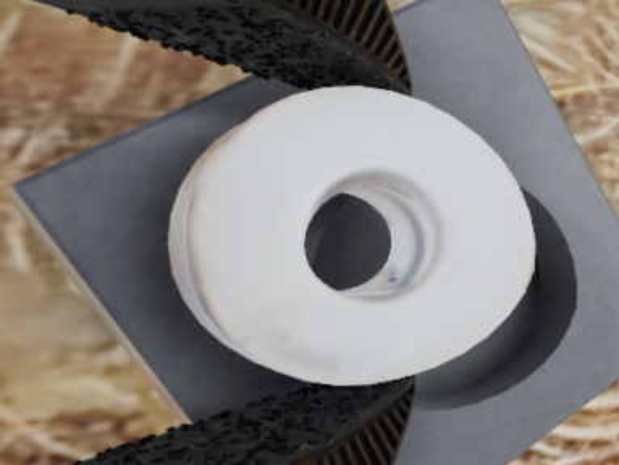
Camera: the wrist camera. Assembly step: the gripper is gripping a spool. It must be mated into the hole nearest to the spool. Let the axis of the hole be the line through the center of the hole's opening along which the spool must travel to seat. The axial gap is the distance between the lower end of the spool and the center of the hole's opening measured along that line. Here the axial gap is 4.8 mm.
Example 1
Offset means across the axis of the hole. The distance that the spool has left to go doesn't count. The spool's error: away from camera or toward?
Toward the camera.

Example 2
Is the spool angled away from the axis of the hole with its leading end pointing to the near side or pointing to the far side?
Far side

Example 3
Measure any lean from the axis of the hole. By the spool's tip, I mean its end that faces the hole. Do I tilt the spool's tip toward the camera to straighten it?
Yes.

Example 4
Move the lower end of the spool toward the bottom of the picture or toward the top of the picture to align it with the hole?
Down

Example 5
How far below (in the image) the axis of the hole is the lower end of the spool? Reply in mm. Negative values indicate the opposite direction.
-7.8
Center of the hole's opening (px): (454, 288)
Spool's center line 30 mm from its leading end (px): (376, 243)
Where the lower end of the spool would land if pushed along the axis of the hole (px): (331, 243)
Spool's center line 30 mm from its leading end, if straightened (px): (389, 243)
